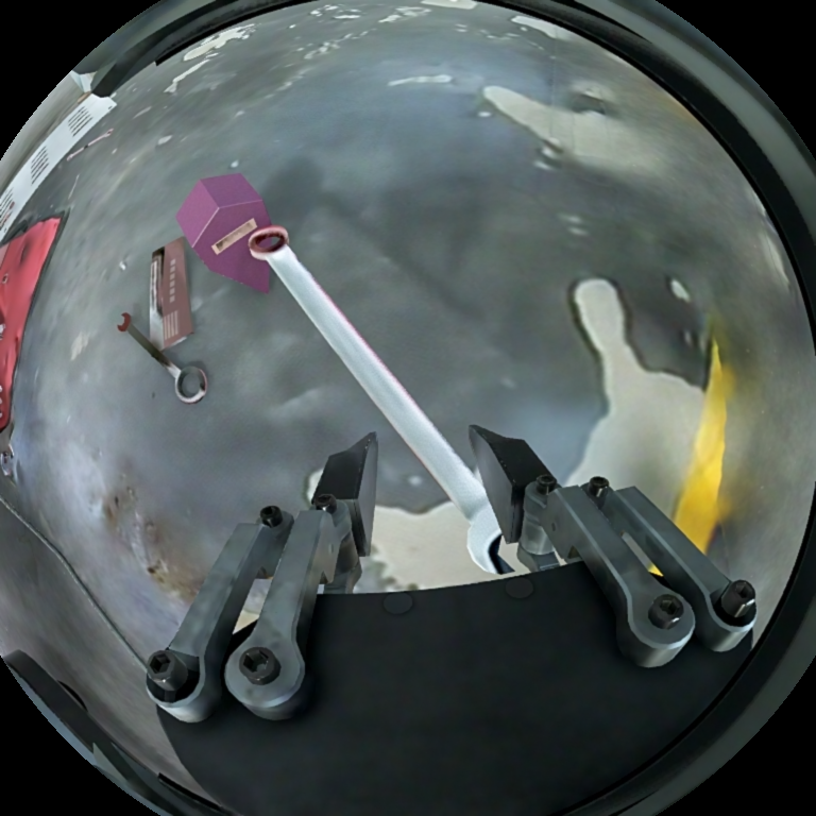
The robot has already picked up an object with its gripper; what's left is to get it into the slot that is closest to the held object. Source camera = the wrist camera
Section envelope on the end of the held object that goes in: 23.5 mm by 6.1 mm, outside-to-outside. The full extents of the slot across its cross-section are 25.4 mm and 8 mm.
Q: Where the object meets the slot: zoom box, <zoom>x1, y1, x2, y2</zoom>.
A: <zoom>160, 140, 350, 330</zoom>
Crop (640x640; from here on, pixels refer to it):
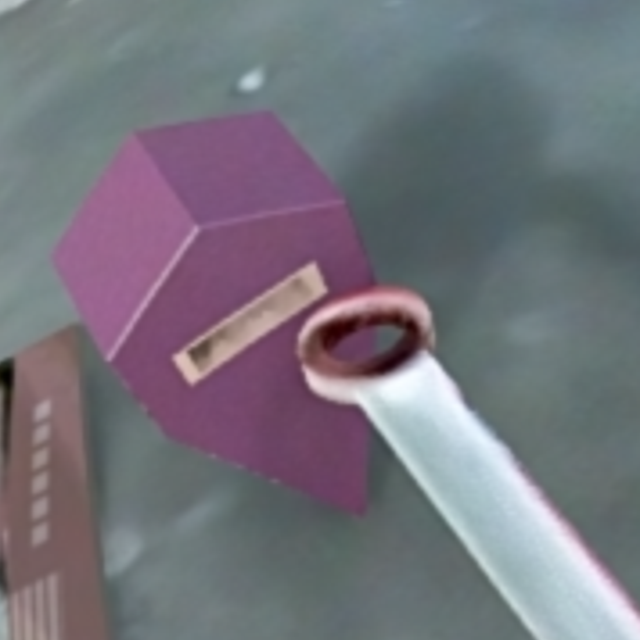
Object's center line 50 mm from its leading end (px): [468, 470]
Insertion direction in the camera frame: [-0.62, -0.79, 0.01]
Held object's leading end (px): [340, 310]
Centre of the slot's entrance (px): [250, 323]
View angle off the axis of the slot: 47°
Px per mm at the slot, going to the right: 5.5
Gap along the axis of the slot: 12.0 mm
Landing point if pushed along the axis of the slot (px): [312, 273]

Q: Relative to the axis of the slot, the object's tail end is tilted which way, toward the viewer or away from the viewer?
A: Toward

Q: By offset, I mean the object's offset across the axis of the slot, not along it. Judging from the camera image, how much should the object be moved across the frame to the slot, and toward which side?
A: 14.2 mm toward the left

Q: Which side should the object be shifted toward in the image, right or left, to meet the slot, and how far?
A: Left, 14.2 mm
